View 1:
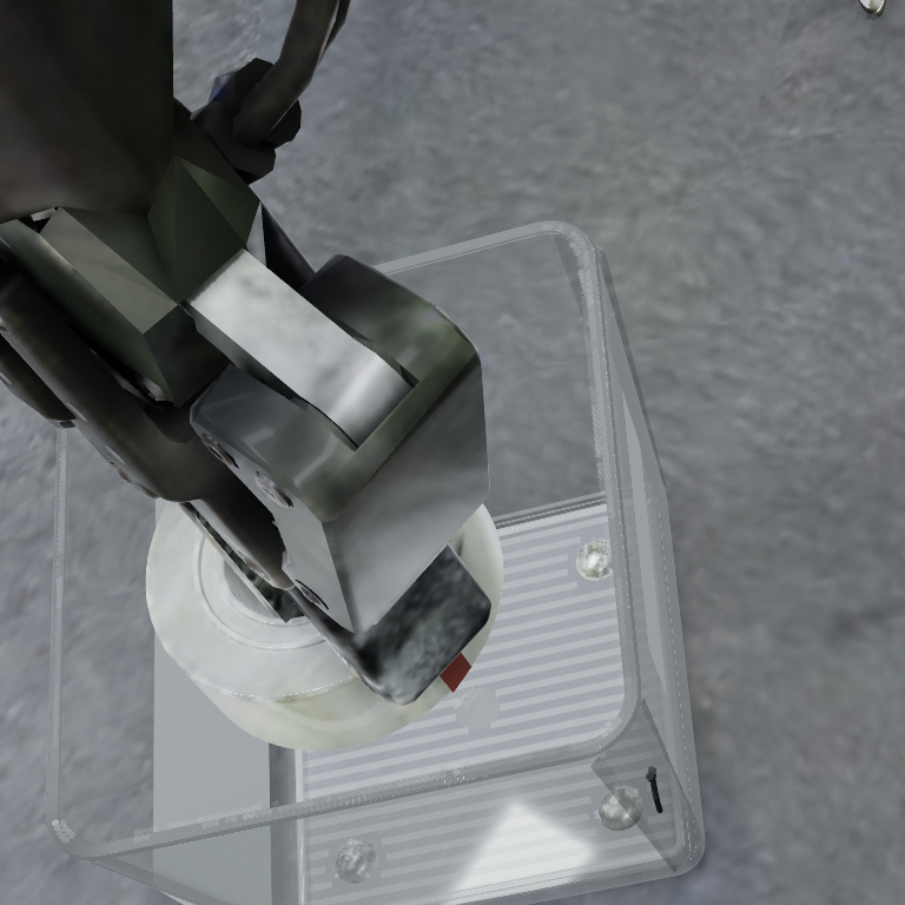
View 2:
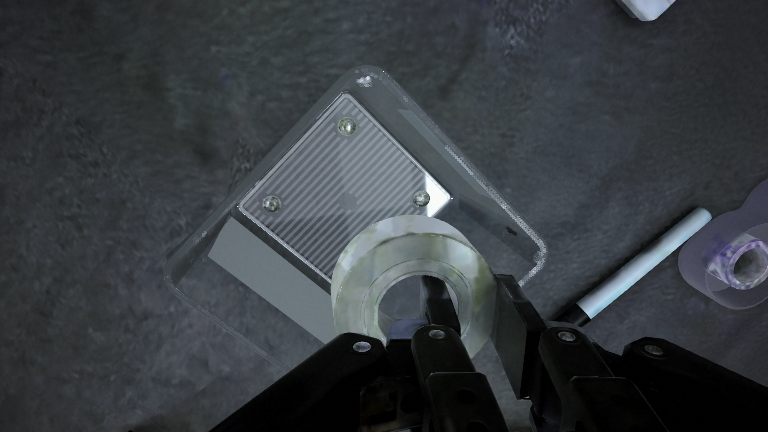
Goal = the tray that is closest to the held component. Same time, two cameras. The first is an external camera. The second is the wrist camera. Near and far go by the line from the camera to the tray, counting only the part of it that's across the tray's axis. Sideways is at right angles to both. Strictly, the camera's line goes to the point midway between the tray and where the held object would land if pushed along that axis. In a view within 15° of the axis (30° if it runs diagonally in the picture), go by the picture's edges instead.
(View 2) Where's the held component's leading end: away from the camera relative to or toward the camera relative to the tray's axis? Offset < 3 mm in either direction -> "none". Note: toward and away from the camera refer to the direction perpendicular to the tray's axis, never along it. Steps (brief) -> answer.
View 2: leading end at (407,286), tray at (366,265)
View 1: leading end at (348,601), tray at (323,528)
Let g be the gap along the axis, d the offset away from view 2's camera, and s the offset to the right in view 2
s ≈ 11.2 mm
In view 2 it looks 11.0 mm out along the axis: 0.44 g + 0.9 d - 0.07 s = 11.0
In view 1 it looks -11.4 mm out along the axis: 0.6 g - 0.42 d - 0.68 s = -11.4
Solving: g = 2.1 mm, d = 12.1 mm
=> Away
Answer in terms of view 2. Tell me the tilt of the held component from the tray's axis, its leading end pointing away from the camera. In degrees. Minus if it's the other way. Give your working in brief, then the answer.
If it were straight, the held component would be seen about 30° from end-on
It's seen about 28° from end-on
Its back end leans 30 - 28 = 2° toward the camera, so its leading end points away from the camera
=> 2
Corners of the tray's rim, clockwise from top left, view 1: (70,357), (575,222), (625,732), (57,852)
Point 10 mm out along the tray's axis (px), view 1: (299,500)
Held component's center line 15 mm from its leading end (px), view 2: (416,306)
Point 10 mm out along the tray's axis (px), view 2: (369,278)
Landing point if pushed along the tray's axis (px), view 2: (406,283)
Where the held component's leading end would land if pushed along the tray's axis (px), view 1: (353,606)
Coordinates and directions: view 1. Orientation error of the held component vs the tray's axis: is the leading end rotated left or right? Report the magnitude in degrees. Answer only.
Left, 1 degree
